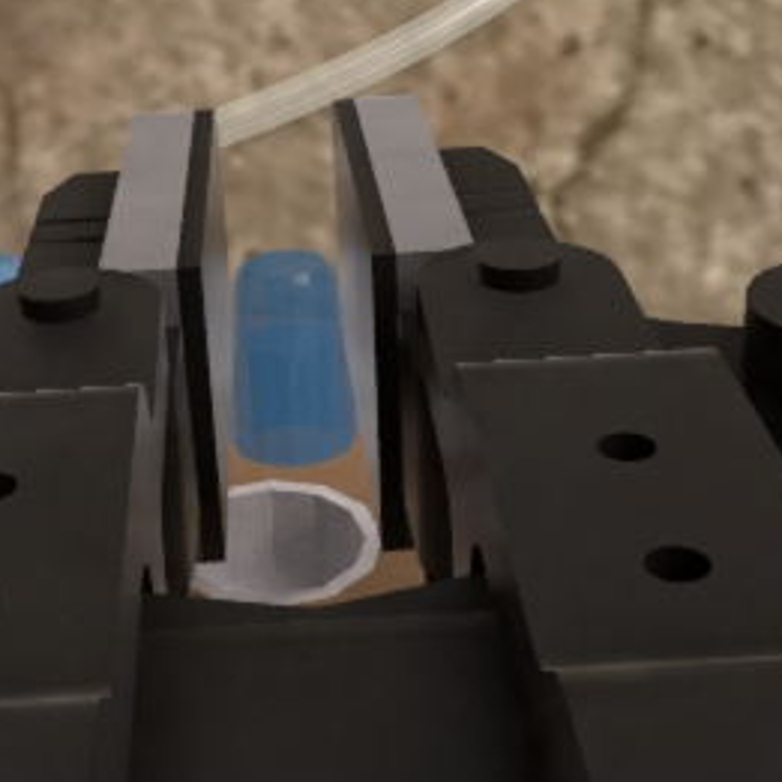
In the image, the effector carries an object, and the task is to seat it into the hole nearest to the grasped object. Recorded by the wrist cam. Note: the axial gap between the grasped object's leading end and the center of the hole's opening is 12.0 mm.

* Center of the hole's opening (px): (272, 540)
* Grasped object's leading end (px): (294, 442)
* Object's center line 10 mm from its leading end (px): (288, 338)
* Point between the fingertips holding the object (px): (282, 246)
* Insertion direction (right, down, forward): [0.05, 0.87, 0.49]
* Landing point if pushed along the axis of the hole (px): (298, 551)
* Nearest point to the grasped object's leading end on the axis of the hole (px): (267, 432)
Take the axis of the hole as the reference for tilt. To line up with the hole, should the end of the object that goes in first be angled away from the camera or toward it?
away
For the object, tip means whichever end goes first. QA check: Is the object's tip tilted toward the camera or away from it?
The tip is tilted 7.7° toward the camera.
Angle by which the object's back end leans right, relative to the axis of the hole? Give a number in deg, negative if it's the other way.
-0.7
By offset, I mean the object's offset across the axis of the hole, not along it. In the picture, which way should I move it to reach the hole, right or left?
left
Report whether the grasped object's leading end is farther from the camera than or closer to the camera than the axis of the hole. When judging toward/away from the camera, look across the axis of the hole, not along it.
Closer
